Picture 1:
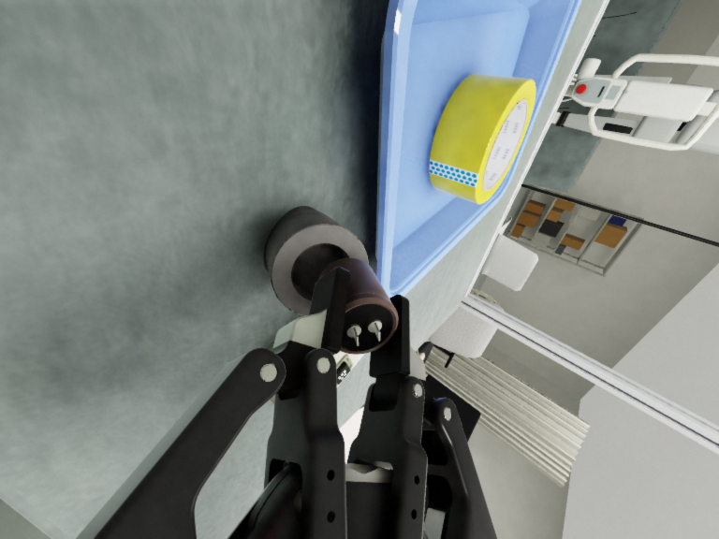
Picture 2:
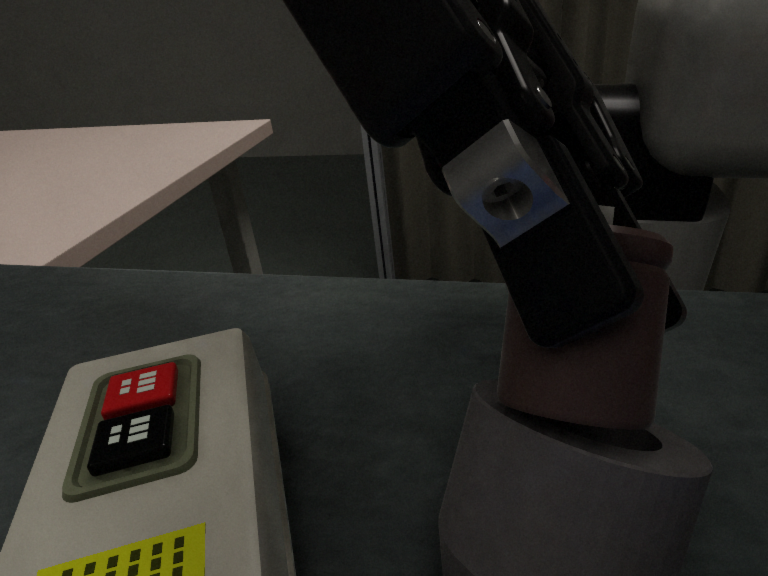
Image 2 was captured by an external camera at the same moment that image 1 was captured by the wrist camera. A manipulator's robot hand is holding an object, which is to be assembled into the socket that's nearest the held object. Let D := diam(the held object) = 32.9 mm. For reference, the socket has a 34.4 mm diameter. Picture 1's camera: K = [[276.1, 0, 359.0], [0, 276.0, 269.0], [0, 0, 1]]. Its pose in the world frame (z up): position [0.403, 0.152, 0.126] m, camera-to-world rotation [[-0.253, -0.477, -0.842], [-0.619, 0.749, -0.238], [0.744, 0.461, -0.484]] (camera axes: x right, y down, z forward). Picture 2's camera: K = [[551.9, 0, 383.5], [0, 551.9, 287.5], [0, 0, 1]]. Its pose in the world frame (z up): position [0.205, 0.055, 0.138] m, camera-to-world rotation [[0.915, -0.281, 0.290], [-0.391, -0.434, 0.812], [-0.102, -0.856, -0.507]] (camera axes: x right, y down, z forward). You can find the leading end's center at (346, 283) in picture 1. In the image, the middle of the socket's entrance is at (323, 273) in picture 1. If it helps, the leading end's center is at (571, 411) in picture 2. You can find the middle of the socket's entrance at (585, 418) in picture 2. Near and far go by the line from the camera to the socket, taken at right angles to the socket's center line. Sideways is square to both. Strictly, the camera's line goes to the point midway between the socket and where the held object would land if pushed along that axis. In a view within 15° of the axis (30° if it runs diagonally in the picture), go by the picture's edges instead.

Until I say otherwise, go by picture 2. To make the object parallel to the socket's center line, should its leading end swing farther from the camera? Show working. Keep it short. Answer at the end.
If it were straight, the object would be seen about 78° from end-on
It's seen about 82° from end-on
Its rear end leans 82 - 78 = 4° farther from the camera, so its leading end points closer to the camera
So: Yes
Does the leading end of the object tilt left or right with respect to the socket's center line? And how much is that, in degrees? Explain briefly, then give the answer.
Leading end at (571, 411)
10 mm back along its center line: (576, 366)
If it were straight, that would be at (583, 368)
The difference has a component of 7.6 px left
At about 4.87 px/mm, that's 7.6 / 4.87 = 1.6 mm
Its rear end leans asin(1.6 / 10) = 9° that way, so its leading end points right
So: Right, 9 deg
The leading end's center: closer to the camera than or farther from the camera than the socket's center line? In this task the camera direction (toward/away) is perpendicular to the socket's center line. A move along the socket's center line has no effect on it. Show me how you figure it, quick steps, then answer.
Picture 2: leading end at (571, 411), socket at (585, 418)
Picture 1: leading end at (346, 283), socket at (323, 273)
Let g be the gap along the axis, d the offset away from picture 2's camera, and s the offset to the right in picture 2
s ≈ -3.2 mm
In picture 2 it looks 0.5 mm out along the axis: 0.98 g + 0.22 d = 0.5
In picture 1 it looks 7.8 mm across the axis (right is positive): -0.75 d + 0.66 s = 7.8
Solving: g = 3.5 mm, d = -13.2 mm
So: Closer
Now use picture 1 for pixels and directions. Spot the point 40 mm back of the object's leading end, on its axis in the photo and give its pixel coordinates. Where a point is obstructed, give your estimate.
(365, 331)
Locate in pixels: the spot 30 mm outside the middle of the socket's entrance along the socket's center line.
(339, 297)
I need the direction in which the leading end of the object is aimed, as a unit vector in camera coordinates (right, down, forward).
[-0.25, -0.49, 0.83]
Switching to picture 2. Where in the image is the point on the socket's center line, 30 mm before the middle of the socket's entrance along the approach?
(619, 298)
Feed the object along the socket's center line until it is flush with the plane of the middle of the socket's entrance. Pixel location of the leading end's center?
(567, 426)
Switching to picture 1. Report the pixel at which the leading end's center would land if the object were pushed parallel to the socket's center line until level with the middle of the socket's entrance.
(344, 280)
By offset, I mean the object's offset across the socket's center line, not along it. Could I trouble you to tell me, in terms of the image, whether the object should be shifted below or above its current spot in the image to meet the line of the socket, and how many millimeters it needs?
Above, 6.3 mm
